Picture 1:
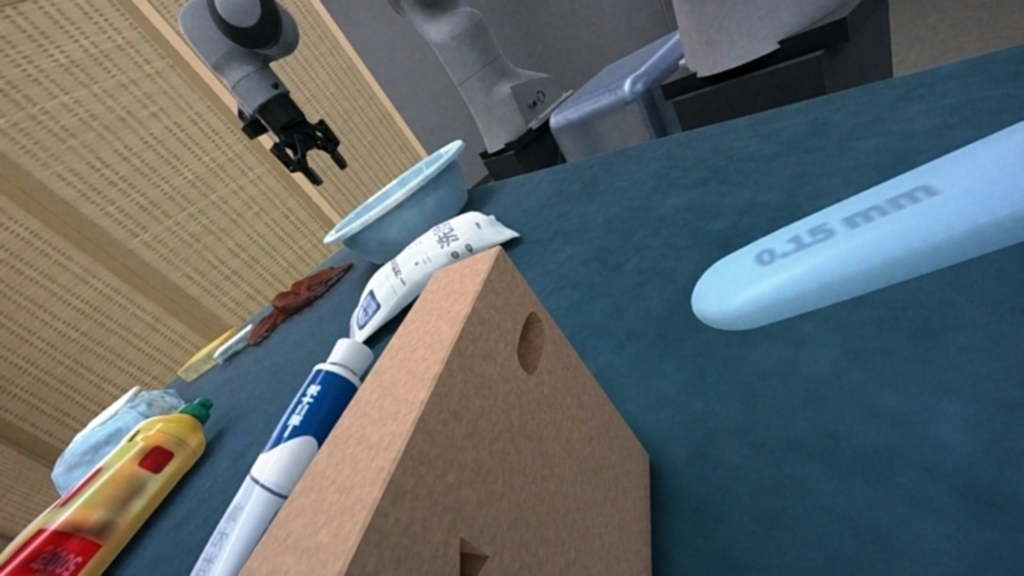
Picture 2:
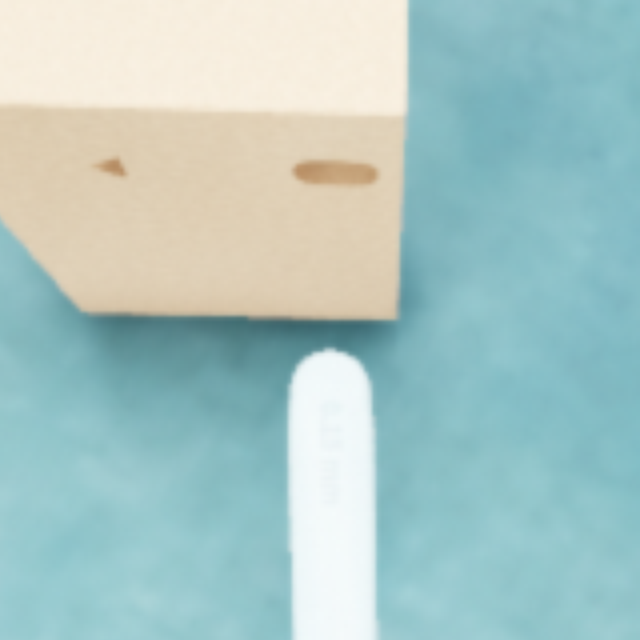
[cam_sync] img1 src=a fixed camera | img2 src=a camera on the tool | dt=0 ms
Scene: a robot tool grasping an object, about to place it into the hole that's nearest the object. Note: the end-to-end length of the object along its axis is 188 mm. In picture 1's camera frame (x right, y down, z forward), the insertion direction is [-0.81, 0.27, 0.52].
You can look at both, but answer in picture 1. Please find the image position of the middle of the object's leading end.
(692, 308)
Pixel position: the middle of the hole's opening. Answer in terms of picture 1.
(532, 341)
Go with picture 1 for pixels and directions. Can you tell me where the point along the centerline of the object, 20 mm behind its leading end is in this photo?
(832, 257)
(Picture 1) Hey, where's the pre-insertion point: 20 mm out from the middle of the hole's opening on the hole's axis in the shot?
(618, 322)
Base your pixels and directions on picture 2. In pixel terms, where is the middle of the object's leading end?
(330, 352)
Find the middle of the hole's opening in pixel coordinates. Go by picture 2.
(336, 173)
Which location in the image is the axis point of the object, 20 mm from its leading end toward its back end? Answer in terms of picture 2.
(330, 453)
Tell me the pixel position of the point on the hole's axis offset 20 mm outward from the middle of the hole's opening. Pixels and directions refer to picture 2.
(334, 280)
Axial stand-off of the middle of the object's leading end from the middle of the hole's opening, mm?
33.4 mm
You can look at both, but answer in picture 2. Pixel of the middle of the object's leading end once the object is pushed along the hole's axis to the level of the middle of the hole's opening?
(334, 174)
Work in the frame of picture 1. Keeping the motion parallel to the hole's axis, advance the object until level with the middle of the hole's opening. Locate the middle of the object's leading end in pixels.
(532, 344)
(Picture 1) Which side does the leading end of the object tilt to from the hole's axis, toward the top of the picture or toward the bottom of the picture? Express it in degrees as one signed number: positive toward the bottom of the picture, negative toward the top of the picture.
8
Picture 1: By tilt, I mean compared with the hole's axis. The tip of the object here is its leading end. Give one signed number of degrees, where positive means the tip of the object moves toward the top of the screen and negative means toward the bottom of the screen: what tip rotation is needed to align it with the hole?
8
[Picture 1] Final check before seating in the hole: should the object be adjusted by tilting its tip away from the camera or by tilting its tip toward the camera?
It should be adjusted by tilting its tip 6° toward the camera.
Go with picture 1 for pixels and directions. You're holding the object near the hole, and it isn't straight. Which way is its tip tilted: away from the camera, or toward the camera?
away
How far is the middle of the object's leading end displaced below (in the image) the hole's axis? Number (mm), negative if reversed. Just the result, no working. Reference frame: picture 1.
0.5
